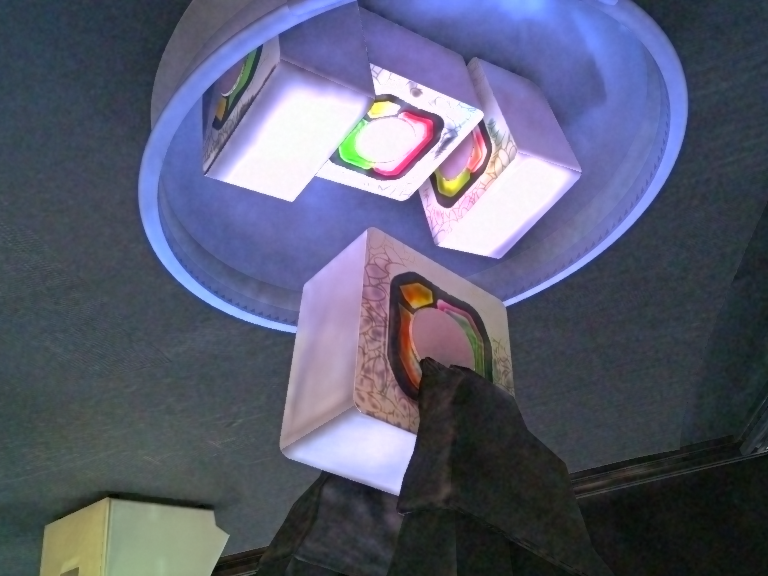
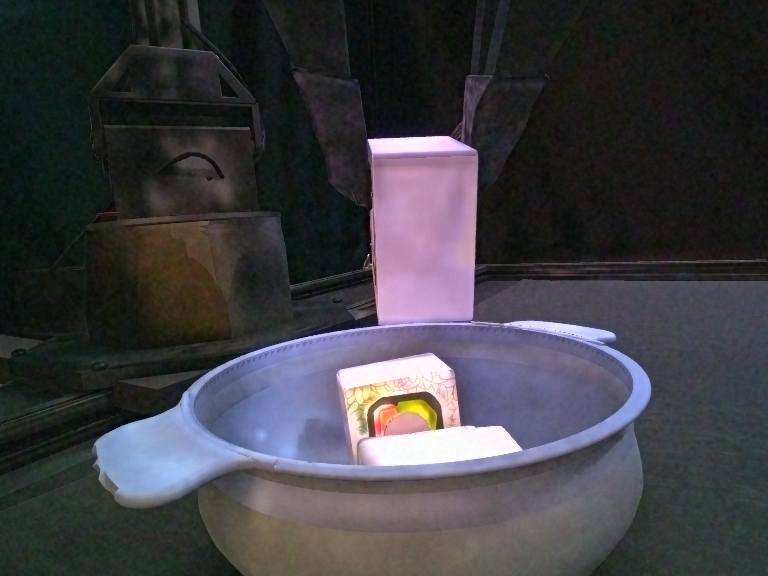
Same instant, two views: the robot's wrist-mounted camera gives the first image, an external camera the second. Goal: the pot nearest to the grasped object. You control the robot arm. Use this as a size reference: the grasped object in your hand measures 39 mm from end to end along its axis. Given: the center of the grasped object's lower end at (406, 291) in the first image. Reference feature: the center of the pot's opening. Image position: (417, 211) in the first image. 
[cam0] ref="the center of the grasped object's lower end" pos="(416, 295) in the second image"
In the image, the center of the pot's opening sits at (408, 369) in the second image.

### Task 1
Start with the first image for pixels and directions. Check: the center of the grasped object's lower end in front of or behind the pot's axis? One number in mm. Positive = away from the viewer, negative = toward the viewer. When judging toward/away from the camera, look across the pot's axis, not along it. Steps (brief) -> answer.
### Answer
The first image: leading end at (406, 291), pot at (417, 211)
The second image: leading end at (416, 295), pot at (408, 369)
Let g be the gap along the axis, d the offset away from the first image's camera, and s the offset to the right in the first image
s ≈ -6.3 mm
In the first image it looks 15.6 mm out along the axis: 0.79 g + 0.61 d + 0.02 s = 15.6
In the second image it looks 3.6 mm across the axis (right is positive): 0.61 d - 0.79 s = 3.6
Solving: g = 21.6 mm, d = -2.3 mm
=> -2.3
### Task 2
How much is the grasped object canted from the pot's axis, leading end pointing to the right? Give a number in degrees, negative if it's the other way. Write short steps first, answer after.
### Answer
Leading end at (406, 291)
30 mm back along its center line: (403, 420)
If it were straight, that would be at (435, 426)
The difference has a component of 29.3 px to the left
At about 5.44 px/mm, that's 29.3 / 5.44 = 5.4 mm
Its tail end leans asin(5.4 / 30) = 10° that way, so its leading end points to the right
=> 10
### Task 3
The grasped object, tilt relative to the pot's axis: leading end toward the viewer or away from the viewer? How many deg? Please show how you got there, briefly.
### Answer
If it were straight, the grasped object would be seen about 59° from end-on
It's seen about 51° from end-on
Its tail end leans 59 - 51 = 8° toward the viewer, so its leading end points away from the viewer
=> away, 8°
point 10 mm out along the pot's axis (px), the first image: (425, 246)
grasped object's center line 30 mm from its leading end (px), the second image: (415, 181)
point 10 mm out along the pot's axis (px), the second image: (405, 334)
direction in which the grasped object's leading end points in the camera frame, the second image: [0.03, 0.93, 0.36]
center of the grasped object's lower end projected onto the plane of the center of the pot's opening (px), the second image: (422, 374)
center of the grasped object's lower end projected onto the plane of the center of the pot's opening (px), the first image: (389, 211)
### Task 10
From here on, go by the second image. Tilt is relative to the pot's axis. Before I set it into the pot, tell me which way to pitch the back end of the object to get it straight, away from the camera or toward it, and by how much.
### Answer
Away from the camera by 13°
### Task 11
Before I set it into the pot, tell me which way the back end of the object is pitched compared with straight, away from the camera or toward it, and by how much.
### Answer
Toward the camera by 13°
